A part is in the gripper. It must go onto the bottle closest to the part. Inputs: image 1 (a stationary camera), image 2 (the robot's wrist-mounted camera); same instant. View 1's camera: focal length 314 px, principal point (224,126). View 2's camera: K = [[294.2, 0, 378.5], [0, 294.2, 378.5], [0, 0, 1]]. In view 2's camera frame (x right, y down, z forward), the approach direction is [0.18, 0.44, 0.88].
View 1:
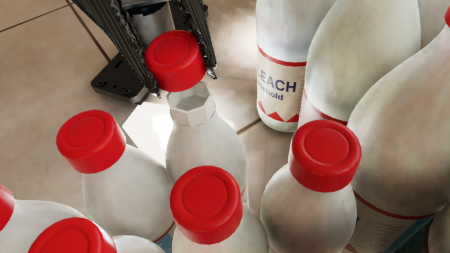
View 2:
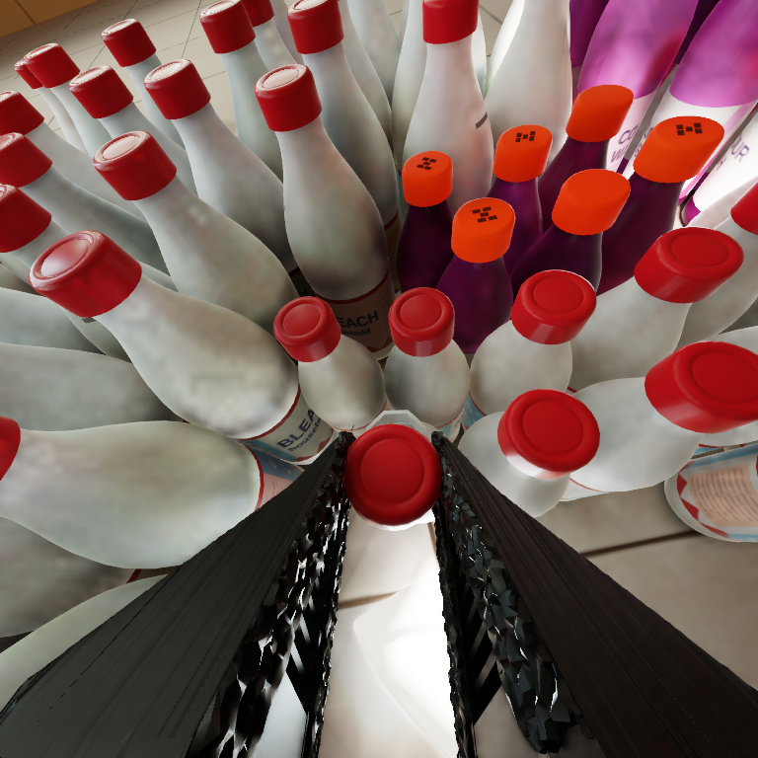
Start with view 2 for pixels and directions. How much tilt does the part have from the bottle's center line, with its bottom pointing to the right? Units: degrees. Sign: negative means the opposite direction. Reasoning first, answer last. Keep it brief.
Bottom at (391,479)
10 mm back along its center line: (392,472)
If it were straight, that would be at (387,475)
The difference has a component of 4.9 px to the right
At about 3.38 px/mm, that's 4.9 / 3.38 = 1.4 mm
Its tail end leans asin(1.4 / 10) = 8° that way, so its bottom points to the left
Answer: -8
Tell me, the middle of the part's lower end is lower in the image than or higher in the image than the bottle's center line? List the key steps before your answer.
Bottom at (391,479), bottle at (395,439)
Gap along the axis ≈ 5.5 mm
Pushed straight on, it lands at (394,481)
Its miss has a component of 42.2 px toward the bottom of the picture
Scale that way ≈ 2.91 px/mm
Offset = 42.2 / 2.91 = 14.5 mm
Answer: lower
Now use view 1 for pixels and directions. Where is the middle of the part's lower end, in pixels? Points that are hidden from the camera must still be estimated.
(179,69)
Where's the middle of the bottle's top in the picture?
(189,95)
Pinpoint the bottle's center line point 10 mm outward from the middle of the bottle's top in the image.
(185,80)
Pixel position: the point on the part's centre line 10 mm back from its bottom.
(173,55)
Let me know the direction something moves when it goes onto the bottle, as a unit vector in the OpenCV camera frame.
[0.09, 0.61, 0.79]
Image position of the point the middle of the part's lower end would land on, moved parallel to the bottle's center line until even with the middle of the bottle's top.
(182,76)
